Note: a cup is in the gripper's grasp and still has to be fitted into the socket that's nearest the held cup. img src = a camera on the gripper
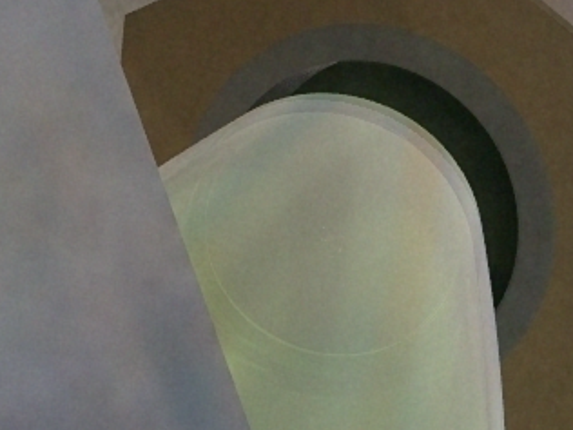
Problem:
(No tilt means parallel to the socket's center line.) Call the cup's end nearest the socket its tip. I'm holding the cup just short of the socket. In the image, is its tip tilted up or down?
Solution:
Up

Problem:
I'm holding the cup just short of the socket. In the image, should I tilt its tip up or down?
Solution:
Down

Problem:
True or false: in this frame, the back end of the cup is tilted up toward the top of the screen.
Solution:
False

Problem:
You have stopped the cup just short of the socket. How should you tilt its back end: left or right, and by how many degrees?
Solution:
Left, 9°

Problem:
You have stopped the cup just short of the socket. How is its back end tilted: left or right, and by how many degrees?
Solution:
Right, 9°

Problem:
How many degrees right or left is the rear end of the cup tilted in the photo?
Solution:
9° right.
